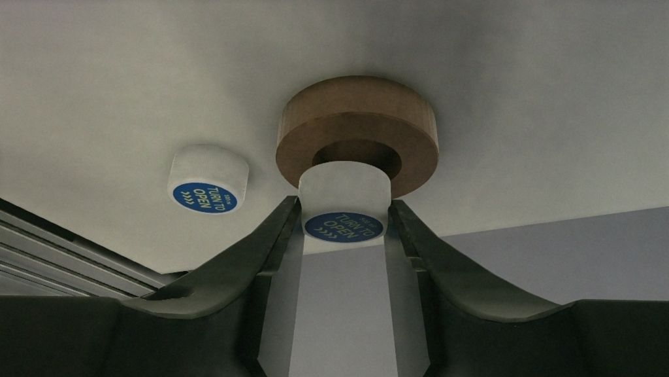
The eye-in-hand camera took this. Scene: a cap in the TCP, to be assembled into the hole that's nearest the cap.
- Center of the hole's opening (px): (356, 166)
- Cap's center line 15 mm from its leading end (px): (343, 226)
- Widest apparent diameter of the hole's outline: 90 px
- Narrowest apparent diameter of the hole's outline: 50 px
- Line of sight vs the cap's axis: 62°
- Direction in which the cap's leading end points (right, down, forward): [0.03, -0.89, 0.46]
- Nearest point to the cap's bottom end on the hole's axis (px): (356, 187)
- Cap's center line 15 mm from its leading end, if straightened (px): (343, 225)
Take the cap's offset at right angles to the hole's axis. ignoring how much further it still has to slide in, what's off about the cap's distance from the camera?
it's too close
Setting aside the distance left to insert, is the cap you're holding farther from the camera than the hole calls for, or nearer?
Nearer
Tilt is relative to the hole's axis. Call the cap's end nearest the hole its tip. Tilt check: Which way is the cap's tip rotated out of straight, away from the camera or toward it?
The tip is rotated 3° toward the camera.
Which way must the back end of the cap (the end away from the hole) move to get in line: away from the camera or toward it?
Toward it
